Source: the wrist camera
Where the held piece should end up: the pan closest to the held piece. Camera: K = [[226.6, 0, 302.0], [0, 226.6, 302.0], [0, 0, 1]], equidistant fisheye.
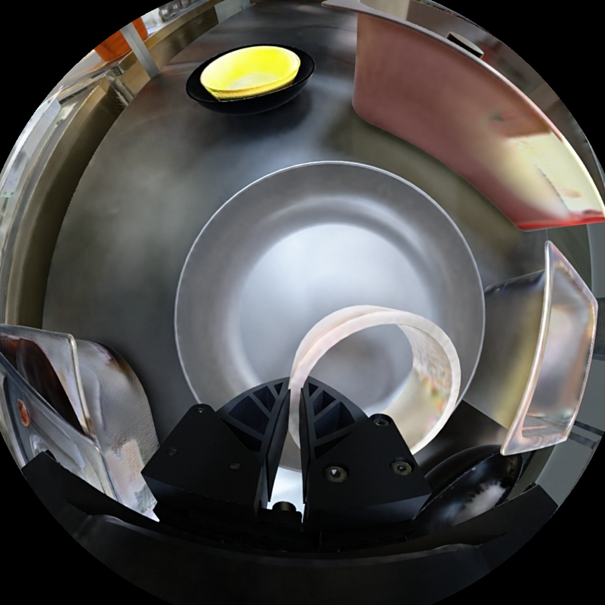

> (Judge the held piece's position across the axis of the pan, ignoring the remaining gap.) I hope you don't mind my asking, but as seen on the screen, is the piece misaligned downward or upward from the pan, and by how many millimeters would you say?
Downward, 31.3 mm

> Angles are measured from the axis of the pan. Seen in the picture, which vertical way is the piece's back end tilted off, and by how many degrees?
Down, 3.3°

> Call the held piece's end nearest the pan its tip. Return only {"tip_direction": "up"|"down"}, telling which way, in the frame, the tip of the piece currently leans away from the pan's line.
{"tip_direction": "up"}

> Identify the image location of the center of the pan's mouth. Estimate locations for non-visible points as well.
[349, 324]

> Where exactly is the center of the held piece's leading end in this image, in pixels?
[360, 371]

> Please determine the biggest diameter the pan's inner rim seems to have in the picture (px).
311

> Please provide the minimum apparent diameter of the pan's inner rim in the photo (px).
304

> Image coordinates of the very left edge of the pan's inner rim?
[176, 322]

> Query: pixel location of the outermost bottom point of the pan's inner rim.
[341, 472]

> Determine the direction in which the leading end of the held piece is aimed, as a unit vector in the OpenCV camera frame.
[0.00, -0.03, 1.00]

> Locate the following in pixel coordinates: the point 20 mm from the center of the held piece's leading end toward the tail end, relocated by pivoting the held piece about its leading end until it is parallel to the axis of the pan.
[369, 380]

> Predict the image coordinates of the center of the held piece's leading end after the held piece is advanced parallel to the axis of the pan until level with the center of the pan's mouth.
[358, 369]

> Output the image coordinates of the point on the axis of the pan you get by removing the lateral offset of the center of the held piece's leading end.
[350, 324]

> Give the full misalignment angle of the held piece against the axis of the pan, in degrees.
3.4
